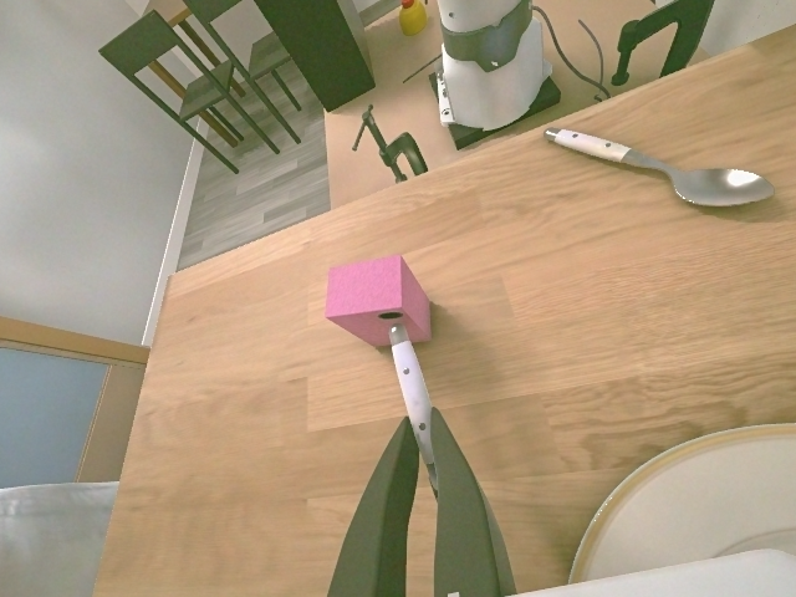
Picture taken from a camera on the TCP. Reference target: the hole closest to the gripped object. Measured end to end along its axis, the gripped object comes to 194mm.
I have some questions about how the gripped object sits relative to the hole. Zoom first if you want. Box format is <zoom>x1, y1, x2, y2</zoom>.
<zoom>310, 290, 440, 420</zoom>
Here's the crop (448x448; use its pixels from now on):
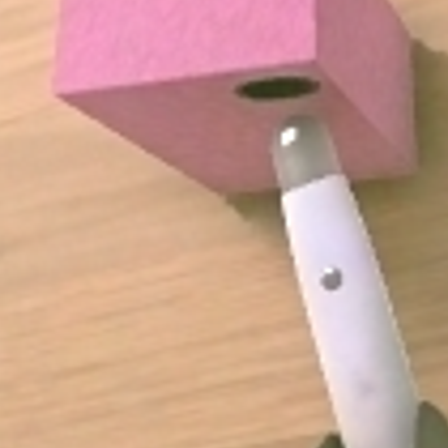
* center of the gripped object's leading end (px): (292, 116)
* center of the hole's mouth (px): (277, 89)
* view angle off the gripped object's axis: 70°
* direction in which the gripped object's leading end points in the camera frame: [-0.27, -0.87, 0.41]
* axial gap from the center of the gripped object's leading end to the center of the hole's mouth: 5 mm
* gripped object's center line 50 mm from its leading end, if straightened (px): (294, 382)
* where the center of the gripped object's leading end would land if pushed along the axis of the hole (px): (292, 92)

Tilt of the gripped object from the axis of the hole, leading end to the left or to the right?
left

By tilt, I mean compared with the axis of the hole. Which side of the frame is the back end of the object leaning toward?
Right

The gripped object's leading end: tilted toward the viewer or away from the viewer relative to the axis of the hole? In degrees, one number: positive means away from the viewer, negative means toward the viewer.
1

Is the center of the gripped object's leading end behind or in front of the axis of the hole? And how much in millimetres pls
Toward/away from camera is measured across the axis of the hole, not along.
Hard to tell from this view: somewhere between 3 mm in front and 8 mm behind. A closer look or another angle would help.
